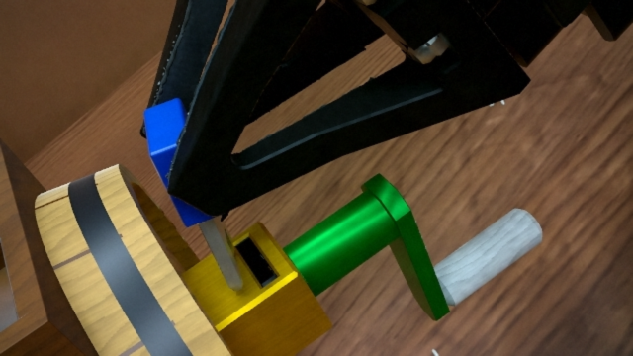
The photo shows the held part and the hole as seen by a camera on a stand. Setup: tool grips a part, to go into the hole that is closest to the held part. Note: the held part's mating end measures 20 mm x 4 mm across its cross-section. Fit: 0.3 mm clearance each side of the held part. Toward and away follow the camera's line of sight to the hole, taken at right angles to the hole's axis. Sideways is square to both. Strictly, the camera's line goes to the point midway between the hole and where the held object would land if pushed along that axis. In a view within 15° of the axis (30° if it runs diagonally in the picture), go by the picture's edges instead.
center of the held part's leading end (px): [233, 268]
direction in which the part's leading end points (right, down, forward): [0.25, 0.75, 0.61]
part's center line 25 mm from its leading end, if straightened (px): [191, 210]
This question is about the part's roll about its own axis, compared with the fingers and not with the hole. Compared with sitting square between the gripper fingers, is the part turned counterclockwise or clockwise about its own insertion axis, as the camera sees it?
Clockwise
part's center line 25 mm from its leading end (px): [202, 203]
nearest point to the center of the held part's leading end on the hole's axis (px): [252, 256]
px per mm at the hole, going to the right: 3.6
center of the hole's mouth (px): [254, 259]
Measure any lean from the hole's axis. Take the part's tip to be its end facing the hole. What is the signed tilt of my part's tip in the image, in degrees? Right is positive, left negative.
-8°
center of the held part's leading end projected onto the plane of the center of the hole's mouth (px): [236, 272]
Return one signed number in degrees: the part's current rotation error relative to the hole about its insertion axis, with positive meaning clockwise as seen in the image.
12
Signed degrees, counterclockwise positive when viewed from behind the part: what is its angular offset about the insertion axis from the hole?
-12
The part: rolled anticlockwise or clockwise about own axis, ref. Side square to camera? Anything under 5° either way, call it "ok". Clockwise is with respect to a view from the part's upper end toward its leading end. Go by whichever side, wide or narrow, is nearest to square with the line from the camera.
clockwise
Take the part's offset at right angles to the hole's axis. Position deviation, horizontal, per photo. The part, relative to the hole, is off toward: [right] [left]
Left
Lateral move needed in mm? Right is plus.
6.2 mm
